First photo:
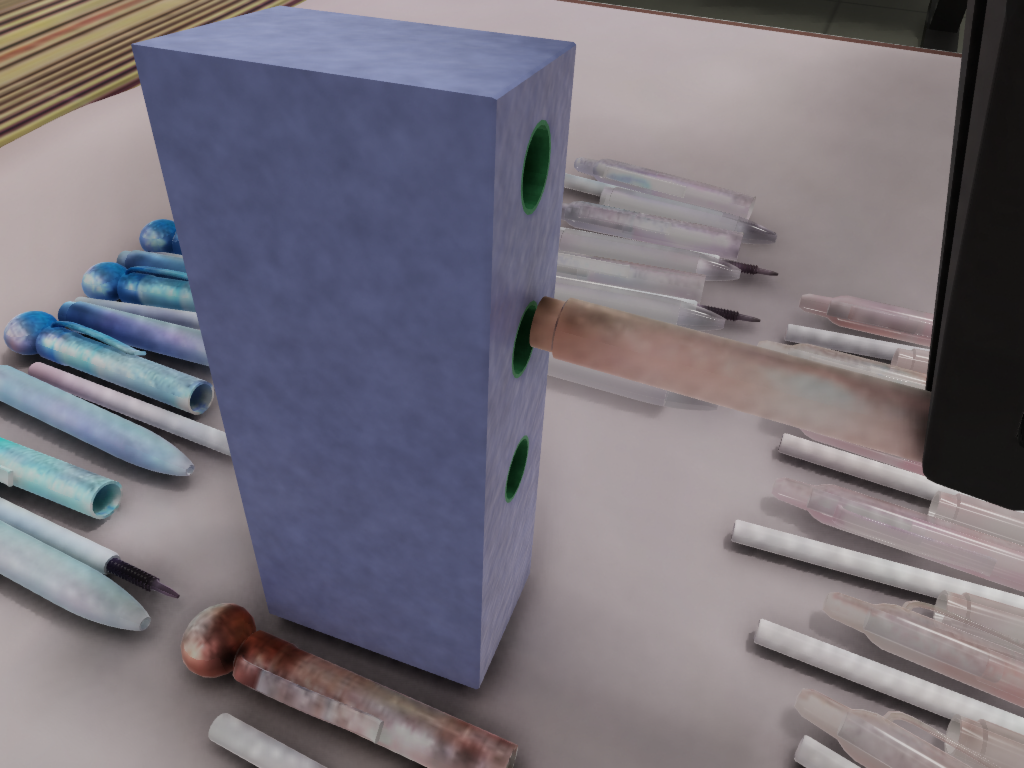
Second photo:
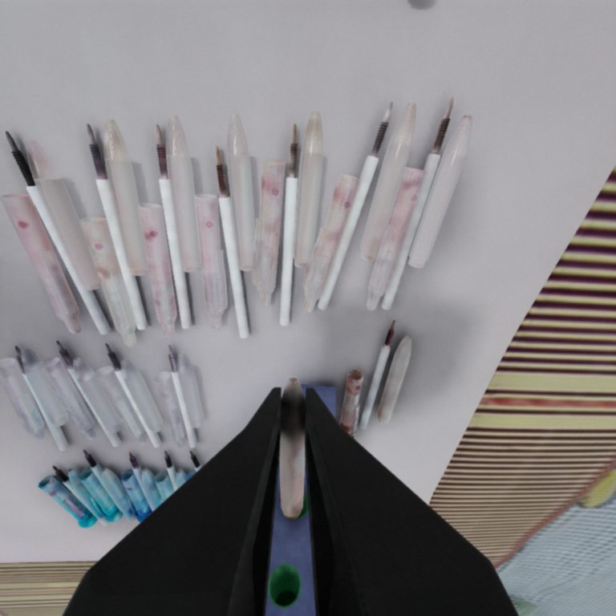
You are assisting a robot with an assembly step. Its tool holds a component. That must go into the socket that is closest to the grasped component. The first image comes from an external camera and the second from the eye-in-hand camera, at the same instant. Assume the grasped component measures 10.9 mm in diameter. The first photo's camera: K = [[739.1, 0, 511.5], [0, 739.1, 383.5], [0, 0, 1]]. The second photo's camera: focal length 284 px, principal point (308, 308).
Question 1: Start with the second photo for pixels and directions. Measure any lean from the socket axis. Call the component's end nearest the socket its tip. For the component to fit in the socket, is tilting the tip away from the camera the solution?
Yes
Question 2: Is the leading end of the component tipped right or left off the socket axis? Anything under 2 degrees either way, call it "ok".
ok
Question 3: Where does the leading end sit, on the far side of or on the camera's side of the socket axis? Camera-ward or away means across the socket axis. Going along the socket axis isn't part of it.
camera's side
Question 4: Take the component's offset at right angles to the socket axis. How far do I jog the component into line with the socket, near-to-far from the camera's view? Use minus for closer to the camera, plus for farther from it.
+3.0 mm
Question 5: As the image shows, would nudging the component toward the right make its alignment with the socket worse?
No
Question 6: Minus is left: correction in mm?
2.0 mm
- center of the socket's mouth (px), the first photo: (525, 339)
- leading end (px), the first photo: (538, 321)
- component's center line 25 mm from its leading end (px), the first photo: (679, 360)
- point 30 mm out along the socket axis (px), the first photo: (695, 379)
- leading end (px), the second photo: (291, 509)
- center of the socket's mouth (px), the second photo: (295, 503)
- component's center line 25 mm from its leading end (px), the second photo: (292, 480)
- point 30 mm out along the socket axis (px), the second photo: (294, 471)
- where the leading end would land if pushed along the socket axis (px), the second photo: (292, 510)
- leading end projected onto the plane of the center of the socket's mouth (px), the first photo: (529, 319)
